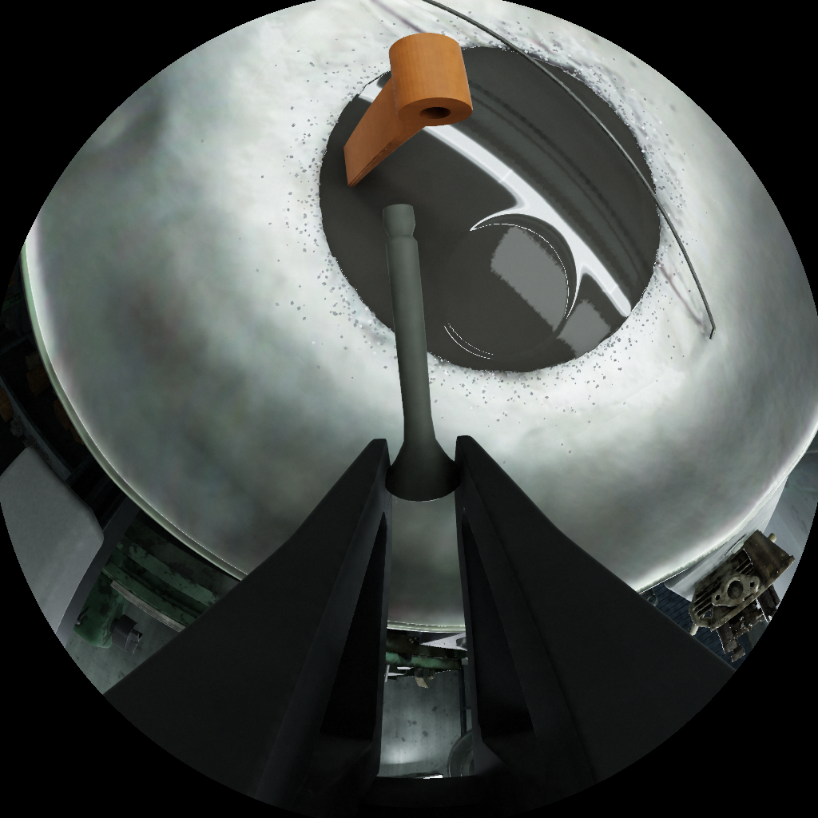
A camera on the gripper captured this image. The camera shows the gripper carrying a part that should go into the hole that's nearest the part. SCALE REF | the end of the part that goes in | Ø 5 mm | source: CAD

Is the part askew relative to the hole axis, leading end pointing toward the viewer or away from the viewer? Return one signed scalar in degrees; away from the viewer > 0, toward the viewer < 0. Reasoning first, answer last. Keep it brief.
If it were straight, the part would be seen about 81° from end-on
It's seen about 73° from end-on
Its rear end leans 81 - 73 = 8° toward the viewer, so its leading end points away from the viewer
Answer: 8

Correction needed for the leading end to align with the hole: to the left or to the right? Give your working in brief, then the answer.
Leading end at [397, 208], hole at [435, 113]
Gap along the axis ≈ 22.2 mm
Pushed straight in, it lands at [384, 95]
Its miss has a component of 47.5 px to the left
Scale that way ≈ 5.7 px/mm
Offset = 47.5 / 5.7 = 8.3 mm
Answer: right

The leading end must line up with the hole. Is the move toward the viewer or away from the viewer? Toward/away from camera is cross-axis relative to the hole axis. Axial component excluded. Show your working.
Leading end at [397, 208], hole at [435, 113]
Gap along the axis ≈ 22.2 mm
Pushed straight in, it lands at [384, 95]
Its miss has a component of 22.4 px toward the viewer
Scale that way ≈ 2.29 px/mm
Offset = 22.4 / 2.29 = 9.8 mm
Answer: away
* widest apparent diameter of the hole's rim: 31 px
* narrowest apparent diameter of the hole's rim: 12 px
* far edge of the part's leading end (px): [399, 212]
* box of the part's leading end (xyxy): [382, 203, 413, 212]
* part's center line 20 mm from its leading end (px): [409, 327]
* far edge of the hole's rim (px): [434, 119]
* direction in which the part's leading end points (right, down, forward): [-0.09, -0.92, -0.38]
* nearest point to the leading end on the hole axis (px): [446, 212]
